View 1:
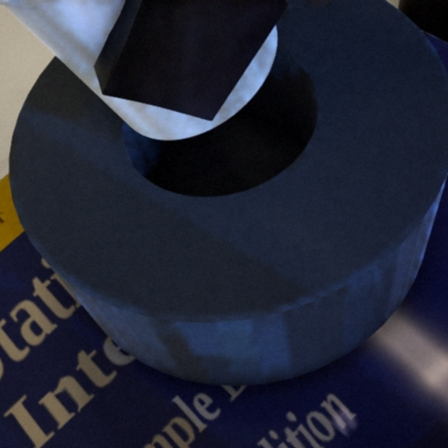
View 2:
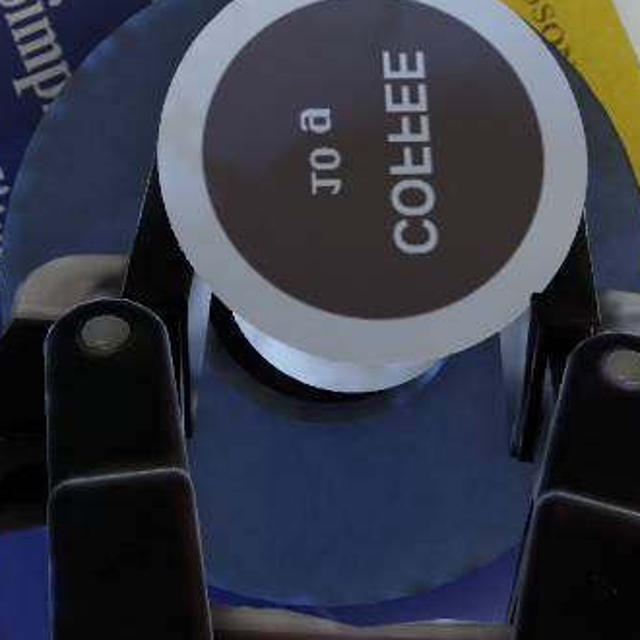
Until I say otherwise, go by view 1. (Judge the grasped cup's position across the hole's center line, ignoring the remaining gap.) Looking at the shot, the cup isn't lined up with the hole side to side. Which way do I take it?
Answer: Right

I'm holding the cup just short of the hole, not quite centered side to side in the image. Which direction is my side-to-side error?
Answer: Leftward.

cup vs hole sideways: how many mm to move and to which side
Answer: 2 mm, right

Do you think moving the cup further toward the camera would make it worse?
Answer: No

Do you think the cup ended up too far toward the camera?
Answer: No

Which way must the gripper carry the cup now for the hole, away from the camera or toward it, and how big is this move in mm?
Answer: Toward the camera, 4 mm.

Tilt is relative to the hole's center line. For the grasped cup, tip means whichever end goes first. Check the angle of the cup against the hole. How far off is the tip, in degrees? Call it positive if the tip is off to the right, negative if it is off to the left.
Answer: +16.0°

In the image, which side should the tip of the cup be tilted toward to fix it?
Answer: Left

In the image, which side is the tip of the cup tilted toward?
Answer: Right
